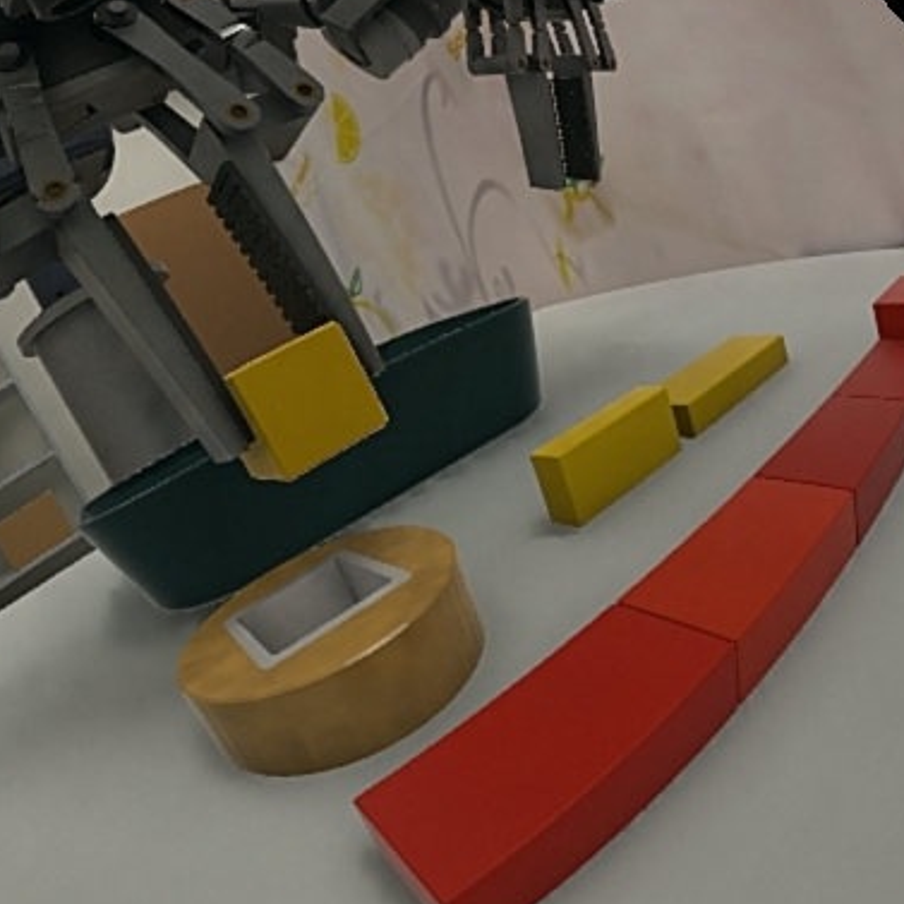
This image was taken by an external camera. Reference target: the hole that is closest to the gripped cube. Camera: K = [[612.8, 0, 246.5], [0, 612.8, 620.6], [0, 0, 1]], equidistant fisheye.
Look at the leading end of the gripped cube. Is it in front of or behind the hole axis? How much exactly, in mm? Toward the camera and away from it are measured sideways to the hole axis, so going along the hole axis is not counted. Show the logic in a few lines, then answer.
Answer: Bottom at (318, 452), hole at (308, 600)
Gap along the axis ≈ 28.3 mm
Pushed straight in, it lands at (365, 551)
Its miss has a component of 19.6 px away from the viewer
Scale that way ≈ 1.41 px/mm
Offset = 19.6 / 1.41 = 13.9 mm
Answer: 13.9 mm behind
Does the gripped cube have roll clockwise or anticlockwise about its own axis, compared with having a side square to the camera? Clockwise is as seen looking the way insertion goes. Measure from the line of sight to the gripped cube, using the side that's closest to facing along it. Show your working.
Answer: Across its bottom, its midline runs from (268, 481) to (364, 425)
Square to the camera, that would run from (265, 479) to (370, 426)
So it's rolled about 19° anticlockwise
Answer: anticlockwise
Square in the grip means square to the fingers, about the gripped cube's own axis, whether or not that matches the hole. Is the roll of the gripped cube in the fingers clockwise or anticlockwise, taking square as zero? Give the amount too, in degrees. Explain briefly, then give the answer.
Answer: Across its bottom, its midline runs from (268, 481) to (364, 425)
Square in the fingers, that would run from (268, 481) to (364, 425)
So it's rolled about 0°
Answer: 0 degrees
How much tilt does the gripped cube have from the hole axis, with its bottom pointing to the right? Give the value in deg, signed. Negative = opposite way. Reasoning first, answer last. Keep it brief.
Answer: Bottom at (318, 452)
20 mm back along its center line: (279, 380)
If it were straight, that would be at (280, 379)
The difference has a component of 1.8 px to the left
At about 4.16 px/mm, that's 1.8 / 4.16 = 0.4 mm
Its rear end leans asin(0.4 / 20) = 1° that way, so its bottom points to the right
Answer: 1
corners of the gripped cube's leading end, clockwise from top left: (252, 480), (341, 428), (392, 422), (288, 483)
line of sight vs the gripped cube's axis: 81 degrees
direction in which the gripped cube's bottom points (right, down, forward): [0.48, 0.81, 0.34]
